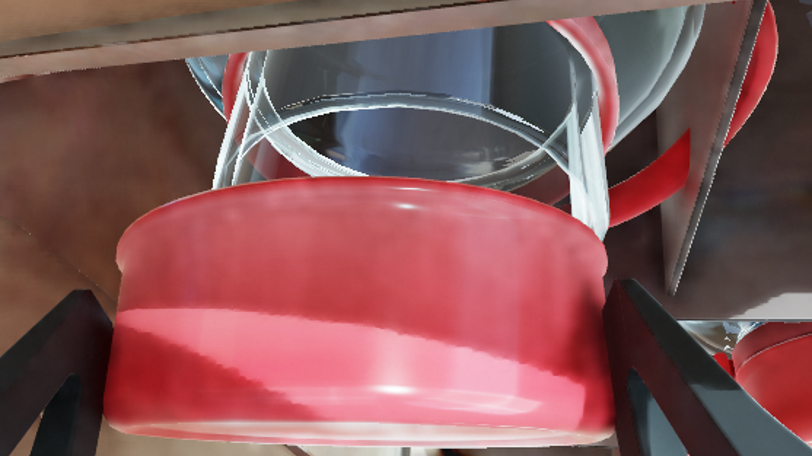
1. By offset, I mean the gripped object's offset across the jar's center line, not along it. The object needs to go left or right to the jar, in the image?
Right
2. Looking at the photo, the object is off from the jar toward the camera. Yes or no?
Yes
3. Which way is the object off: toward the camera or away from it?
Toward the camera, 3.7 mm.
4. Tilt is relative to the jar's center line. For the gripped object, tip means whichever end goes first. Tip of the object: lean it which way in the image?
Right
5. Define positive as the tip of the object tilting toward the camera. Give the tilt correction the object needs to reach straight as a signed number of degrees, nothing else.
-11
